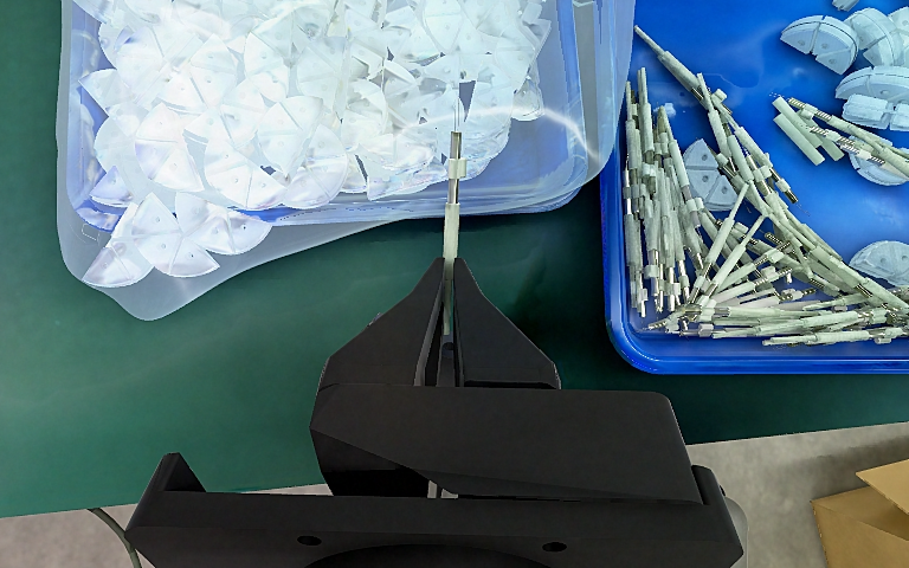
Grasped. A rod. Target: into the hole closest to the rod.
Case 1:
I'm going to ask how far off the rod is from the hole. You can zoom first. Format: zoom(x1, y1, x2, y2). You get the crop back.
zoom(390, 240, 510, 360)
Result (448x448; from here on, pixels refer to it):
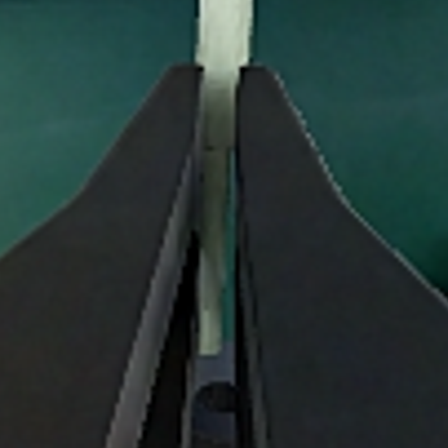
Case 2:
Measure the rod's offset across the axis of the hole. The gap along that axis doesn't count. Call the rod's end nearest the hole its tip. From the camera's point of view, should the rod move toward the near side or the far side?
Toward the near side.
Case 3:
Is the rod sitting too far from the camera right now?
Yes
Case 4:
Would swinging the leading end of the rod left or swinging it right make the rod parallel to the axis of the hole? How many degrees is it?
Left, 4°
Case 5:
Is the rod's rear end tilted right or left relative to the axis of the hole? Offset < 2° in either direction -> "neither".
Left
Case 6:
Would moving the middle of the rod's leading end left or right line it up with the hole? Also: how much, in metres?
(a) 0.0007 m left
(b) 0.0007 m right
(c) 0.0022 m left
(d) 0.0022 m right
d
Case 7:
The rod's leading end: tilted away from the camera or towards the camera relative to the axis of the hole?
Towards
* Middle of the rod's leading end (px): [207, 350]
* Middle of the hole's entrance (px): [224, 397]
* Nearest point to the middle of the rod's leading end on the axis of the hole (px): [228, 365]
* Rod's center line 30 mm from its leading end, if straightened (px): [242, 64]
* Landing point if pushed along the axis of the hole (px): [203, 383]
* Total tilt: 6°
